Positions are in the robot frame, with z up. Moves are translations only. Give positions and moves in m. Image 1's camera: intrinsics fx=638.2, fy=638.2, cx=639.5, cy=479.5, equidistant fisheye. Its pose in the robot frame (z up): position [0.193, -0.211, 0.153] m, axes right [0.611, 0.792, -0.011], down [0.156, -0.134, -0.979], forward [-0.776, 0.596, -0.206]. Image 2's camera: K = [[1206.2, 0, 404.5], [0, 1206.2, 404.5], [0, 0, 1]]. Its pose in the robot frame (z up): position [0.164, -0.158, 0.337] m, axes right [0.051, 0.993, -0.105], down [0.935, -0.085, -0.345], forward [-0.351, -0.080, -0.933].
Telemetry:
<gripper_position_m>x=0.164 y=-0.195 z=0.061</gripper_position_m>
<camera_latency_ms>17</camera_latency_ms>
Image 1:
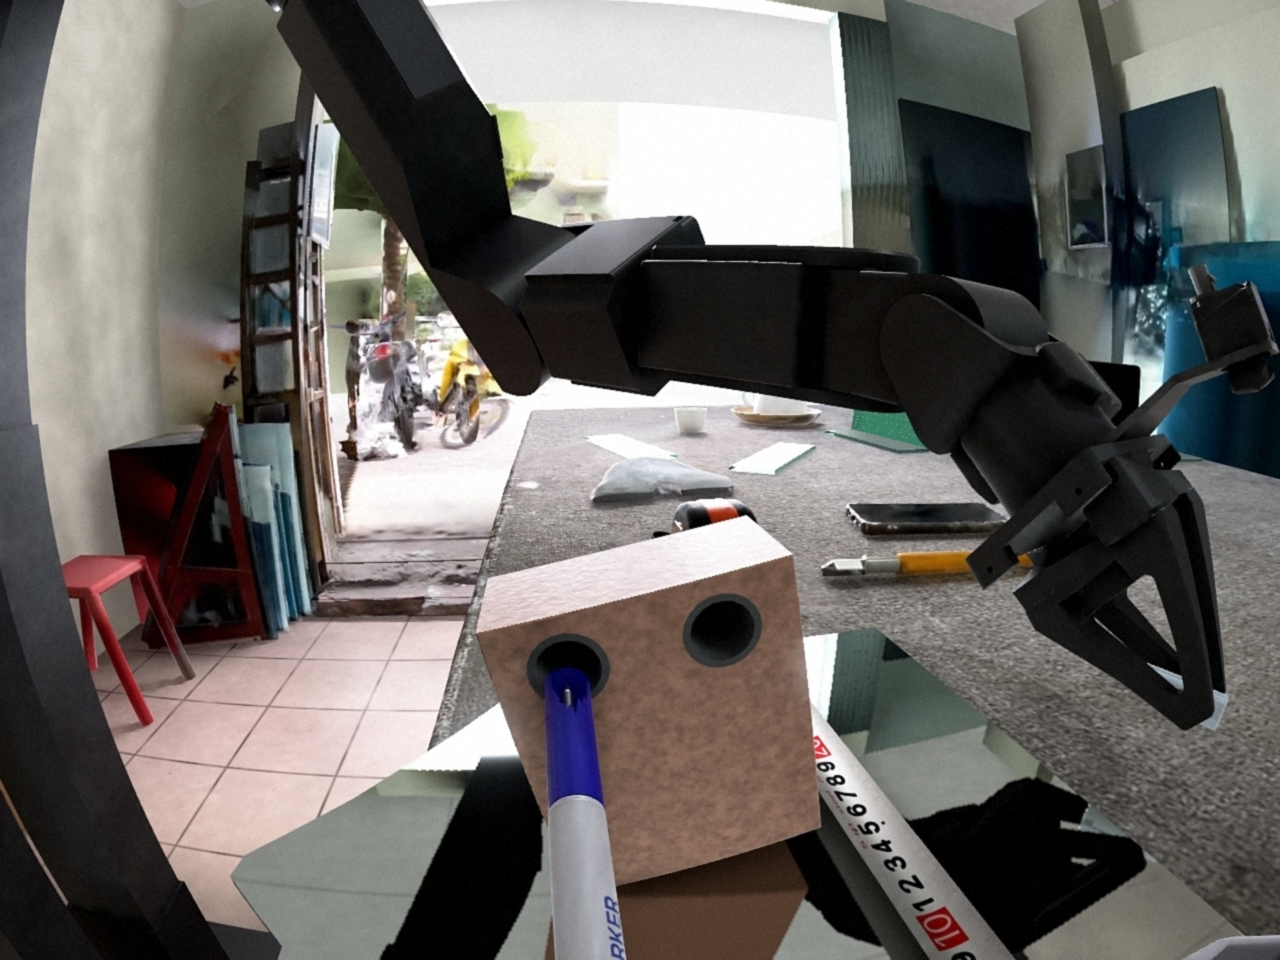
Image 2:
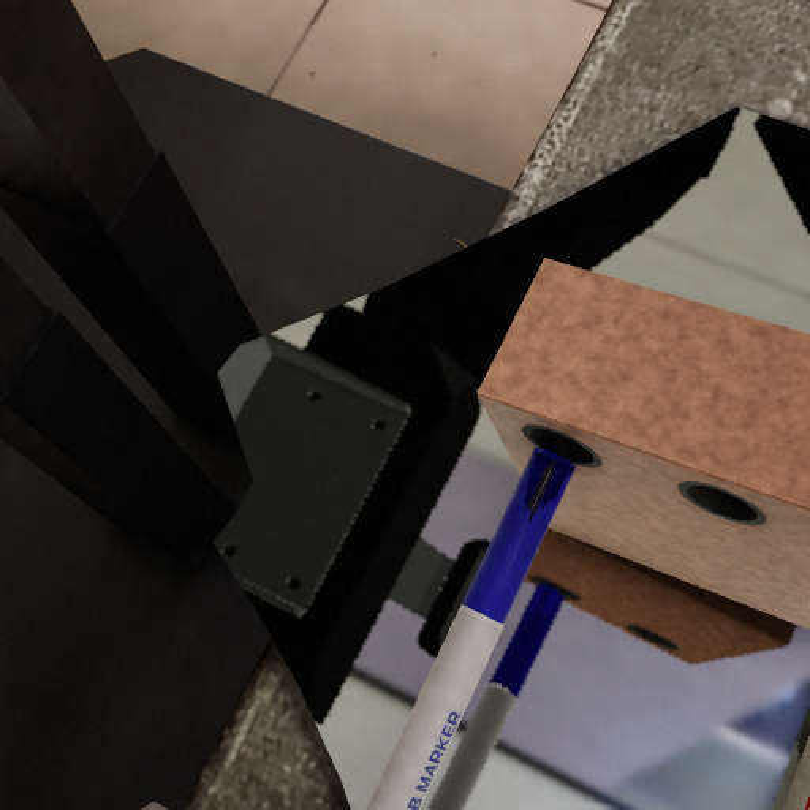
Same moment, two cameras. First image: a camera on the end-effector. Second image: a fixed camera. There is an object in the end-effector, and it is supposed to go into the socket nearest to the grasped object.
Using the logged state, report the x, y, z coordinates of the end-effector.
x=0.164 y=-0.195 z=0.061

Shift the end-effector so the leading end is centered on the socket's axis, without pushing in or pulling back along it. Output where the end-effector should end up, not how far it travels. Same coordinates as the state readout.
x=0.164 y=-0.195 z=0.063

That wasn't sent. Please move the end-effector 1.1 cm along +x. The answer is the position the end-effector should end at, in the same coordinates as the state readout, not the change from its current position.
x=0.175 y=-0.195 z=0.061
